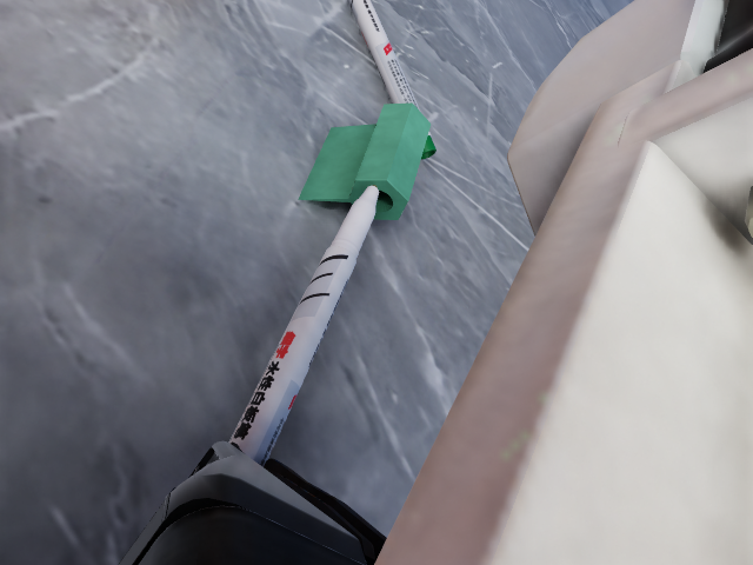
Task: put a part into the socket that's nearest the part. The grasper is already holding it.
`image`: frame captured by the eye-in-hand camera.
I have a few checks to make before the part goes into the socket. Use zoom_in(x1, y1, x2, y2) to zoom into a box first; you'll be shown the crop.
zoom_in(270, 120, 440, 290)
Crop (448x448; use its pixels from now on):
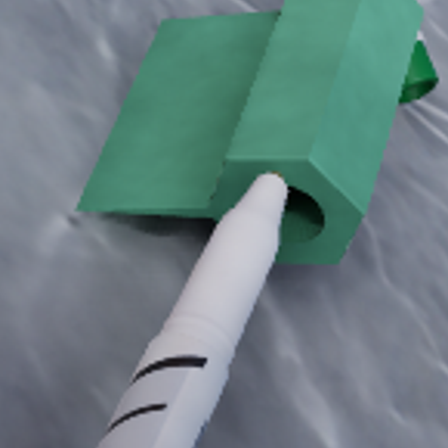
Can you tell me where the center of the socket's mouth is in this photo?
[283, 213]
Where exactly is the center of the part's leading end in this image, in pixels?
[278, 173]
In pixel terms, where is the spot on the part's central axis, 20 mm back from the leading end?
[225, 284]
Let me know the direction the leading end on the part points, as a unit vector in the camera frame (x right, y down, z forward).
[0.32, -0.77, 0.55]
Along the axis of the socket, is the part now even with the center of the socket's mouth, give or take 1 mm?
yes
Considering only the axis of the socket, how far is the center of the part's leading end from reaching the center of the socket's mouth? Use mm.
0 mm
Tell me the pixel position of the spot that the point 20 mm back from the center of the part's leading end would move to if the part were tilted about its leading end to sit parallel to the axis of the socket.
[237, 290]
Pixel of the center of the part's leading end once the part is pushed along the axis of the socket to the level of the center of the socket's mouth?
[278, 171]
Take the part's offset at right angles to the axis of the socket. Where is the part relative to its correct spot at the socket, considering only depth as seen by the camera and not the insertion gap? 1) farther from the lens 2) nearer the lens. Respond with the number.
2
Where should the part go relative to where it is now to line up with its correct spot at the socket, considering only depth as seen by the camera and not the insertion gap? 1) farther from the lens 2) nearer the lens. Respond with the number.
1
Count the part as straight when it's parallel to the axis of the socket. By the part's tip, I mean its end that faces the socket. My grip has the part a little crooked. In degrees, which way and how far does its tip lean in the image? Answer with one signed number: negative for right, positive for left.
-5°
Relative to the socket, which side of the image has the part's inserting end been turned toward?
Right
